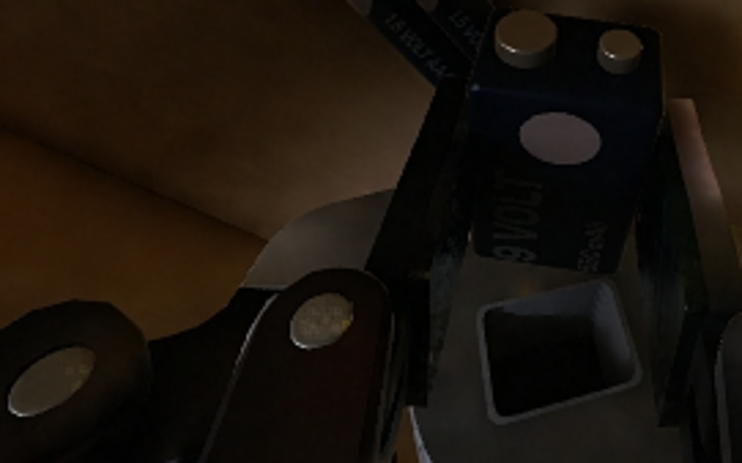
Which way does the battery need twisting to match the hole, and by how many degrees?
Counterclockwise, 21°
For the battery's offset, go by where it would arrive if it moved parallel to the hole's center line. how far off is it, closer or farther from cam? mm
farther, 8.1 mm
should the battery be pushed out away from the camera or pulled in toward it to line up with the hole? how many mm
pulled in toward the camera, 8.1 mm
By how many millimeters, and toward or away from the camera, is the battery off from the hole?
8.1 mm away from the camera.
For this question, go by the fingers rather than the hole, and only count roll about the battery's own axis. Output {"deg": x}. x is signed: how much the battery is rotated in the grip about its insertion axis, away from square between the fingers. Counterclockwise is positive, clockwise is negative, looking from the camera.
{"deg": -4}
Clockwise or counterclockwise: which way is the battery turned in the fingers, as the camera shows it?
clockwise
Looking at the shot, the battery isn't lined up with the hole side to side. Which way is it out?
Left
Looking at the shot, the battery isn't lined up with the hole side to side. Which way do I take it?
Right
